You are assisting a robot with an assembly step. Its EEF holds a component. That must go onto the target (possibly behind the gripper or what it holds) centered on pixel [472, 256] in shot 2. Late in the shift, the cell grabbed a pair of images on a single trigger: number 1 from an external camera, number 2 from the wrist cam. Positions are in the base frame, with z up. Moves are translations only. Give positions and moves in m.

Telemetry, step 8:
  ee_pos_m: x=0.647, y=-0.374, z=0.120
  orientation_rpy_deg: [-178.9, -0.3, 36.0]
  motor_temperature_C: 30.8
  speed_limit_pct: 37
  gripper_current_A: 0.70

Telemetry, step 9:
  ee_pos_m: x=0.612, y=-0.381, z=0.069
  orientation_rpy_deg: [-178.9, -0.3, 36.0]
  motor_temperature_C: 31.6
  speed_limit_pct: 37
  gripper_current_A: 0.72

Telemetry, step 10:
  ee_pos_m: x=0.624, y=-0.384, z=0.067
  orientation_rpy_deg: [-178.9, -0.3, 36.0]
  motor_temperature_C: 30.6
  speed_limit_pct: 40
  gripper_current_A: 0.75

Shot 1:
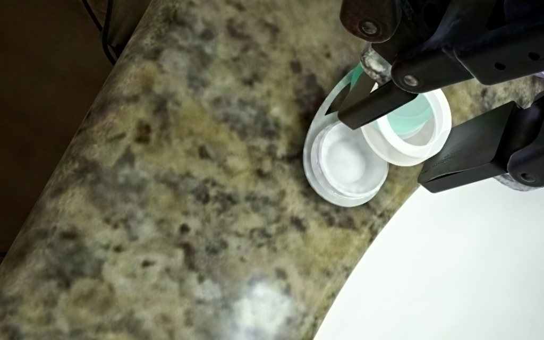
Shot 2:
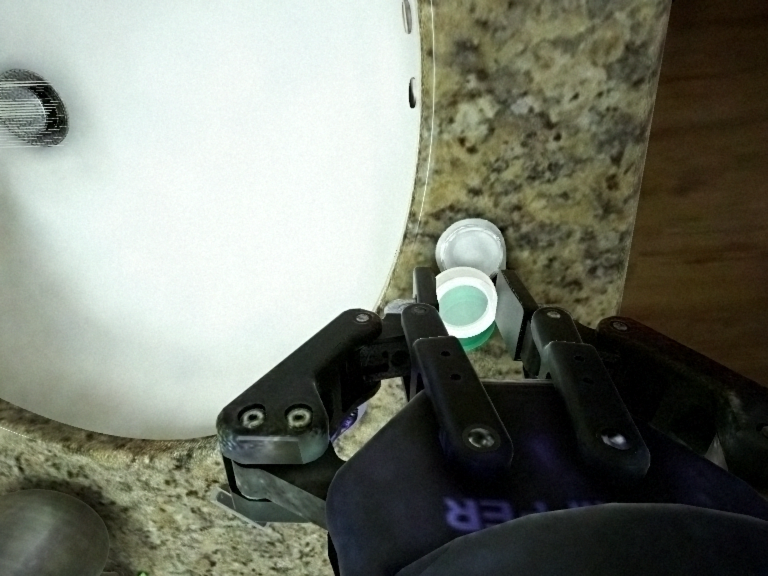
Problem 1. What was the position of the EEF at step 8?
x=0.647, y=-0.374, z=0.120
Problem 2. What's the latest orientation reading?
[-178.9, -0.3, 36.0]
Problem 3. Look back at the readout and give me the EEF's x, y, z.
x=0.624, y=-0.384, z=0.067
